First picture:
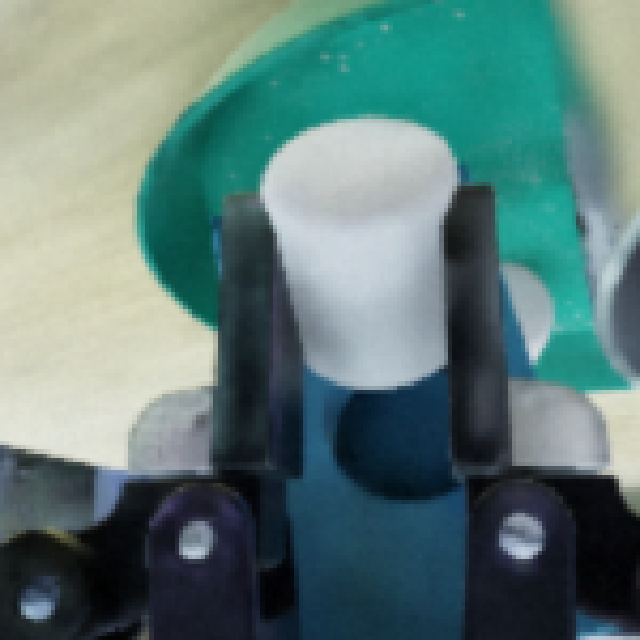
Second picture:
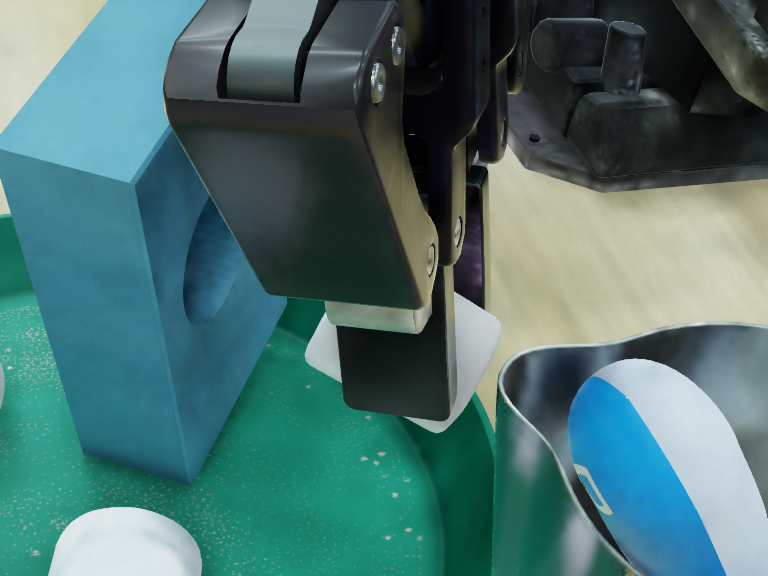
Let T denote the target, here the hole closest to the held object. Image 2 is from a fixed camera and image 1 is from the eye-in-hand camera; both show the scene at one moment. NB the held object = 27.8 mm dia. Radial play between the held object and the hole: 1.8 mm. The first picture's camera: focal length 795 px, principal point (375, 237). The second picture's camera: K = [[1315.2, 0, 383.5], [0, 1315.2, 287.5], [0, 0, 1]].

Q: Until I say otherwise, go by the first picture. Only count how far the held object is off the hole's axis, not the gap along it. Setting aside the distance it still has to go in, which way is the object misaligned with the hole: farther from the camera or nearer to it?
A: Farther
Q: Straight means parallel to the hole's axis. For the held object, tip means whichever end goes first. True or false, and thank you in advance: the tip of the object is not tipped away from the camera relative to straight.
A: True
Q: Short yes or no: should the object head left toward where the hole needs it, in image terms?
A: No
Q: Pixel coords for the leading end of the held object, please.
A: (380, 327)
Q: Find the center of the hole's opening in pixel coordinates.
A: (408, 413)
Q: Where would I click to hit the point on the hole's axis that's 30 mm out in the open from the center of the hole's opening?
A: (403, 358)
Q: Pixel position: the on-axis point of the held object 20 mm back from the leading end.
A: (367, 233)
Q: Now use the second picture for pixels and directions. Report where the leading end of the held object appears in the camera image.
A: (334, 299)
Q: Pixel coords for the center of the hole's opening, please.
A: (217, 250)
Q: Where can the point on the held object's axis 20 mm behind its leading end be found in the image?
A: (419, 348)
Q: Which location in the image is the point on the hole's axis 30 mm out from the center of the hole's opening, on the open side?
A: (357, 288)
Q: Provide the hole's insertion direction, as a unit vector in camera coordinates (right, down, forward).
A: [-0.94, -0.25, 0.21]
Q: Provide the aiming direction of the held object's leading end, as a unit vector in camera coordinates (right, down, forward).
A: [-0.86, -0.50, -0.06]
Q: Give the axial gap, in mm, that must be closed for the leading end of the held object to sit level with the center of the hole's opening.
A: 24.2 mm
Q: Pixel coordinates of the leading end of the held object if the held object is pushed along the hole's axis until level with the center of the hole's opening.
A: (225, 269)
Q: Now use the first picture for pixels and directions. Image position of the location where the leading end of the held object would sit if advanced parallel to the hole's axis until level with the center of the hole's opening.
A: (387, 375)
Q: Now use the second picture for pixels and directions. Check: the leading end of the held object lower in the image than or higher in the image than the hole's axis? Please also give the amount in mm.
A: 3.3 mm lower
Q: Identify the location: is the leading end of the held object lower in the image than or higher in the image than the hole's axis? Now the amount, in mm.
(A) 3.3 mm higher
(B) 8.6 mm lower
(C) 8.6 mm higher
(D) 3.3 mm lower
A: D
